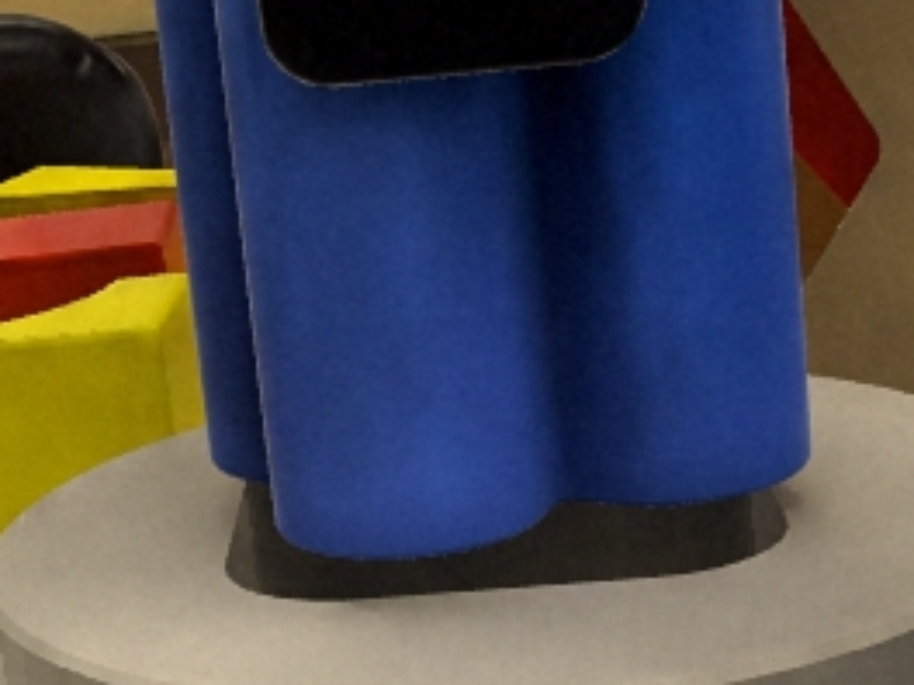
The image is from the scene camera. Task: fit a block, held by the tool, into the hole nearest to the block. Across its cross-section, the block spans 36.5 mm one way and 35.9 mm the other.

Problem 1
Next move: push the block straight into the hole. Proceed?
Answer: Not yet. Turn the block 19 deg clockwise, as seen from its top. Then slide it straight in.
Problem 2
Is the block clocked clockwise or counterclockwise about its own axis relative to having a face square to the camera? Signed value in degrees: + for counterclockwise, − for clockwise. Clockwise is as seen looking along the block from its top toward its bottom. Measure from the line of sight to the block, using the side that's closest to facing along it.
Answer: 19
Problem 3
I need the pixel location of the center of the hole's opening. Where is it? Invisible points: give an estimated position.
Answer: (495, 501)
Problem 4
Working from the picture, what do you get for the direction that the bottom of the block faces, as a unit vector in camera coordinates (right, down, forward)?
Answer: [0.14, 0.96, 0.24]
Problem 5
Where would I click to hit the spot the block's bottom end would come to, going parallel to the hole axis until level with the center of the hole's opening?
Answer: (499, 500)
